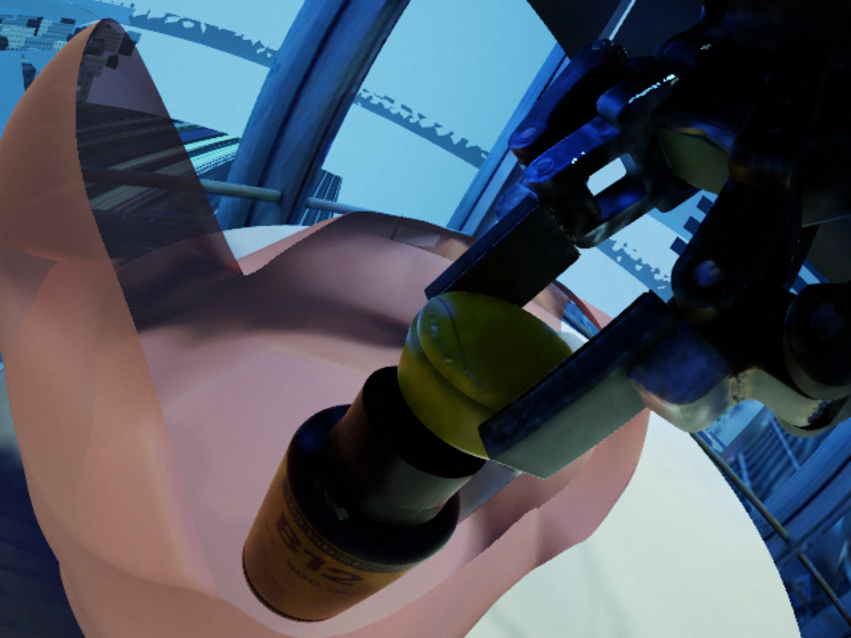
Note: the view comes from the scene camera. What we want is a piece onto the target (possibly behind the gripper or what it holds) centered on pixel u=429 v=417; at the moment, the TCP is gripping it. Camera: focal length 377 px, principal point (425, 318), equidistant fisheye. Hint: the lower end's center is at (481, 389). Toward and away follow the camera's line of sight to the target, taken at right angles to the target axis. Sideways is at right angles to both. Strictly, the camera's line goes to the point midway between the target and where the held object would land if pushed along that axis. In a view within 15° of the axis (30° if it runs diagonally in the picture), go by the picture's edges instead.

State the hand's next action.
Tilt the piece's rear end 8° to the right and 9° away from the viewer, pivoting on its lower end. Shift the piece 5.1 mm to the left and 10.3 mm toward the viewer. Then slide it straight on.
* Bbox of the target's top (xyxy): [362, 365, 488, 477]
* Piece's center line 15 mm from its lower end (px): (510, 339)
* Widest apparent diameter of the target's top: 146 px
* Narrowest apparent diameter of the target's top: 87 px
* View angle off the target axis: 54°
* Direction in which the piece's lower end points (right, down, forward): [-0.32, 0.80, 0.51]
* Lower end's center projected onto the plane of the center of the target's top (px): (463, 411)
